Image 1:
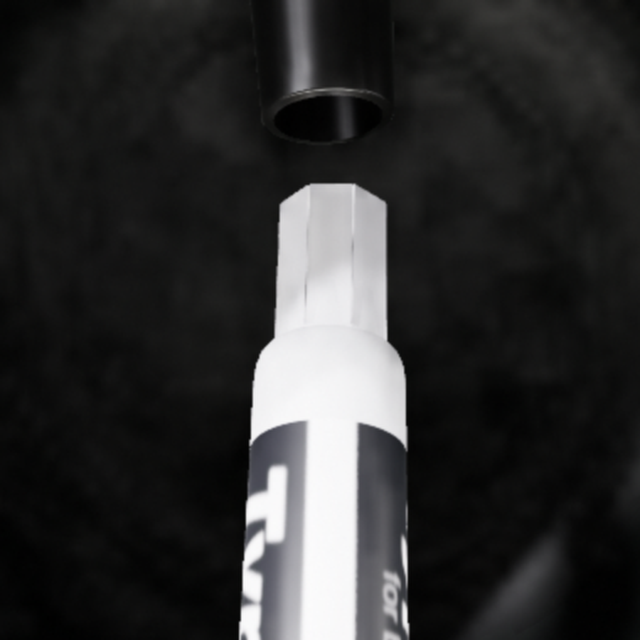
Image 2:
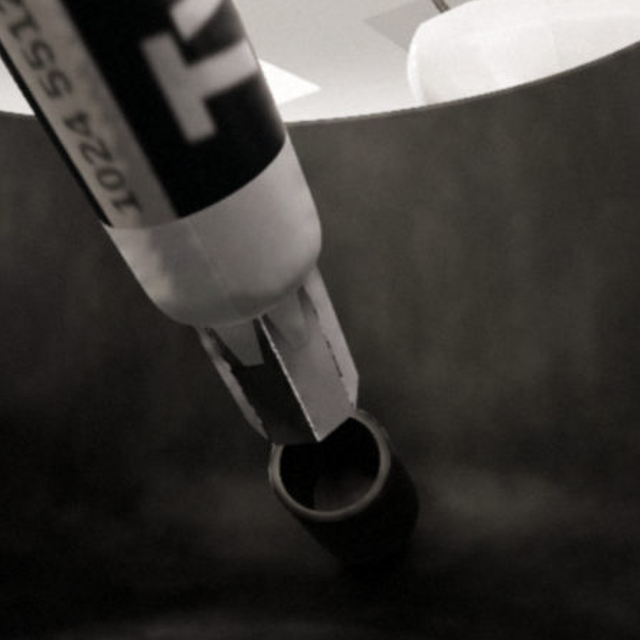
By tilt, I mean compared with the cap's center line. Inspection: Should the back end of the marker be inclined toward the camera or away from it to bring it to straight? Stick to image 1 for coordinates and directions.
The back end should be inclined 16.1° away from the camera.
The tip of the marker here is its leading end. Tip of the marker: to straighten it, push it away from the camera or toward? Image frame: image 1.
Toward
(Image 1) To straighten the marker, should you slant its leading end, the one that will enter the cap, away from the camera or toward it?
toward
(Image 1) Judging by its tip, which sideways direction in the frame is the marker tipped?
Right
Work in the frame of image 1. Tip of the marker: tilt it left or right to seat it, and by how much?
Left by 3.9°
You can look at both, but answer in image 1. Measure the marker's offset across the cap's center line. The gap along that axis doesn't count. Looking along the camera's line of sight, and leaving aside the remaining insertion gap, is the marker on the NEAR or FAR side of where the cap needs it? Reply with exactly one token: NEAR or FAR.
NEAR
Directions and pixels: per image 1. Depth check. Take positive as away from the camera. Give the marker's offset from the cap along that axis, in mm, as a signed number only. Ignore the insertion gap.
-3.1
